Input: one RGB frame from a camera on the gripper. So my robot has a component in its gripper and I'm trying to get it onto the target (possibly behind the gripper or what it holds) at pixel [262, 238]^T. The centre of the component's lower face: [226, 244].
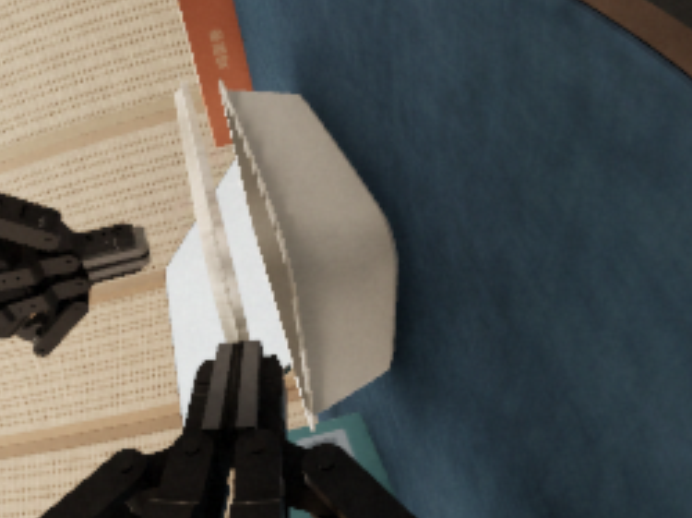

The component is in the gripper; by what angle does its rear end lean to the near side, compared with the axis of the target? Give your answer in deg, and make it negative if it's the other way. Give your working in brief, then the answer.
If it were straight, the component would be seen about 91° from end-on
It's seen about 90° from end-on
Its rear end leans 91 - 90 = 1° to the near side, so its leading end points to the far side
So: 1
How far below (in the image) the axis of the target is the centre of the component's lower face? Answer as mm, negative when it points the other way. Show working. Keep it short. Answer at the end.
Leading end at [226, 244], target at [262, 238]
Gap along the axis ≈ 18.8 mm
Pushed straight on, it lands at [263, 234]
Its miss has a component of 3.2 px toward the top of the picture
Scale that way ≈ 1.97 px/mm
Offset = 3.2 / 1.97 = 1.6 mm
So: -1.6
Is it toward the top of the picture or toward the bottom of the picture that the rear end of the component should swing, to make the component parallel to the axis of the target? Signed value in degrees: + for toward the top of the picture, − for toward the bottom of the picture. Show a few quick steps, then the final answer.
Leading end at [226, 244]
10 mm back along its center line: [207, 248]
If it were straight, that would be at [207, 248]
The difference has a component of 0.3 px toward the top of the picture
At about 2.0 px/mm, that's 0.3 / 2.0 = 0.2 mm
Its rear end leans asin(0.2 / 10) = 1° that way, so its leading end points toward the bottom of the picture
So: -1
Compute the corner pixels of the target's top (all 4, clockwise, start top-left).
[214, 66], [288, 257], [315, 453], [252, 230]
